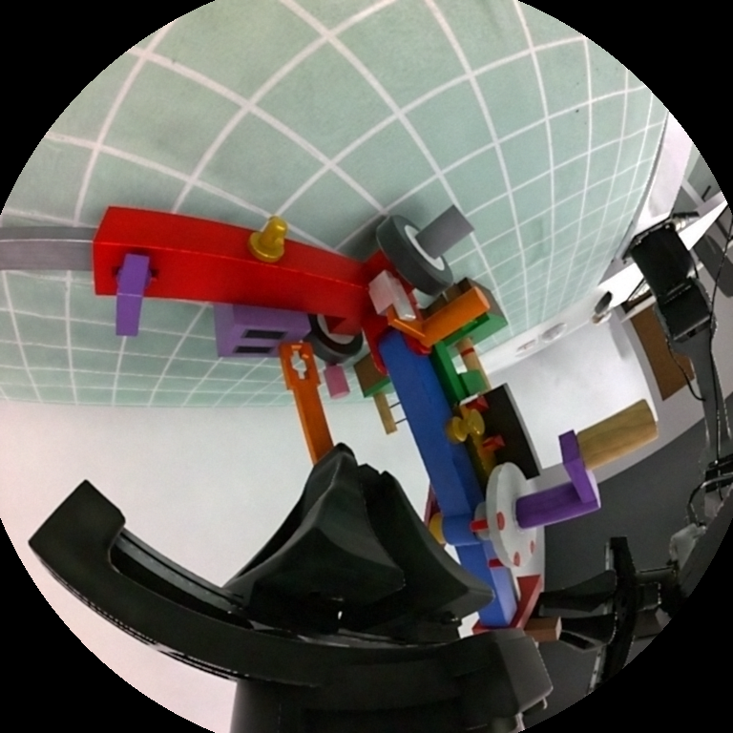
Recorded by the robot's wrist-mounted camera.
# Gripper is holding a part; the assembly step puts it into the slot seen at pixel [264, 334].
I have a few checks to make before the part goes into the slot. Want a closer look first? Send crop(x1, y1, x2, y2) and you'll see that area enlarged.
crop(160, 280, 350, 470)
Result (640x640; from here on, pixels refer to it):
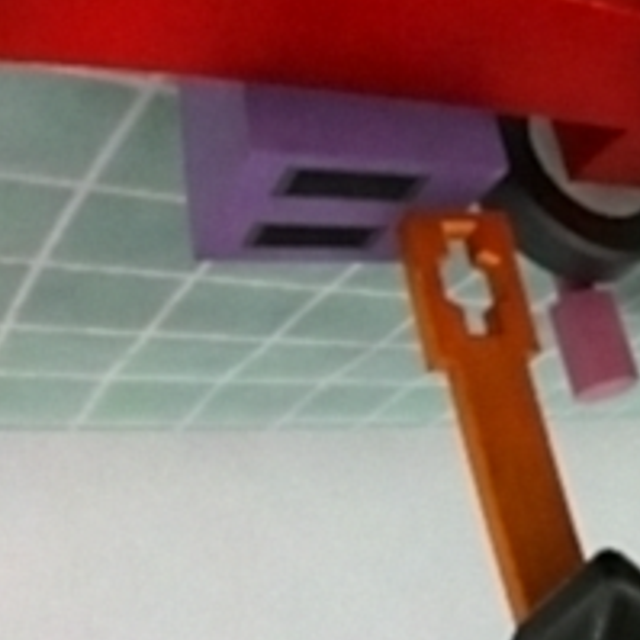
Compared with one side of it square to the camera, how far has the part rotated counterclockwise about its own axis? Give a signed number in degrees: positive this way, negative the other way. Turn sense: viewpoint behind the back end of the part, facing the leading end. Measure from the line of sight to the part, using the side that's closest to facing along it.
-30
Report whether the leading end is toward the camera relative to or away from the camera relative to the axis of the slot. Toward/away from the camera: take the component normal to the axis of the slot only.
away
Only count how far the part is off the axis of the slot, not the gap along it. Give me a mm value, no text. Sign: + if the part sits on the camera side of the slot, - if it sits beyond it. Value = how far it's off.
-13
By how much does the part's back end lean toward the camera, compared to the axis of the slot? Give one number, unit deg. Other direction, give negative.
+1
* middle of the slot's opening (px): (352, 185)
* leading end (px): (450, 218)
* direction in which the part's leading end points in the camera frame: [-0.31, -0.90, 0.31]
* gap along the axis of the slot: 3 mm
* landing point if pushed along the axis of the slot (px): (446, 203)
